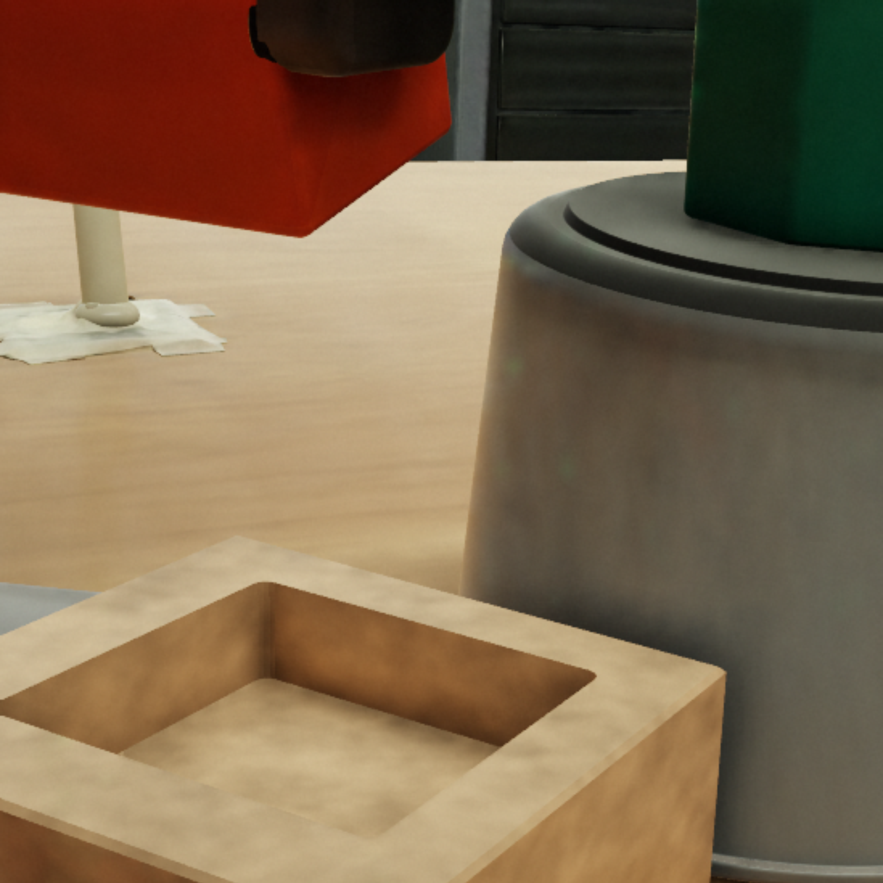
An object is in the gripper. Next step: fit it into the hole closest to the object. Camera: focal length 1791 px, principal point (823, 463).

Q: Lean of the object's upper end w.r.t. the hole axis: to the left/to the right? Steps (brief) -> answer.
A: Leading end at (225, 162)
10 mm back along its center line: (209, 57)
If it were straight, that would be at (223, 52)
The difference has a component of 13.9 px to the left
At about 11.7 px/mm, that's 13.9 / 11.7 = 1.2 mm
Its upper end leans asin(1.2 / 10) = 7° that way, so its leading end points to the right
Answer: Left
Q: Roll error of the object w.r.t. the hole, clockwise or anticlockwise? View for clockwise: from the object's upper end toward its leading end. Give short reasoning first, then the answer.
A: Across its leading end, its midline runs from (71, 140) to (387, 185)
Matched to the hole, that would run from (87, 132) to (373, 194)
So it's rolled about 8° anticlockwise
Answer: Anticlockwise
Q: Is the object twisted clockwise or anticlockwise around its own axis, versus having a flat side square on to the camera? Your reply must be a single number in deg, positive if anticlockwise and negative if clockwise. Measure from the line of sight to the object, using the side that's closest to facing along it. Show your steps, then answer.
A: Across its leading end, its midline runs from (71, 140) to (387, 185)
Square to the camera, that would run from (33, 180) to (407, 145)
So it's rolled about 35° clockwise
Answer: -35
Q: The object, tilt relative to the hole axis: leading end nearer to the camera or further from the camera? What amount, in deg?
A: Further, 11°
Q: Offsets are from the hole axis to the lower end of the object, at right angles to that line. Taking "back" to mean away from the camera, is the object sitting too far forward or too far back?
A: too far back
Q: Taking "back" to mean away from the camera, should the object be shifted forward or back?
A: forward
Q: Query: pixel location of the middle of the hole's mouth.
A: (310, 690)
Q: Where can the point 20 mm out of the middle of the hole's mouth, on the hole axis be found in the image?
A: (309, 473)
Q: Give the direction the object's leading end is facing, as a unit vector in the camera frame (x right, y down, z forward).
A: [-0.02, 0.86, 0.51]
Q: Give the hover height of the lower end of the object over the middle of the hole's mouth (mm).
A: 40.7 mm
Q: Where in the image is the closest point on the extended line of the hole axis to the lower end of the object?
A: (309, 228)
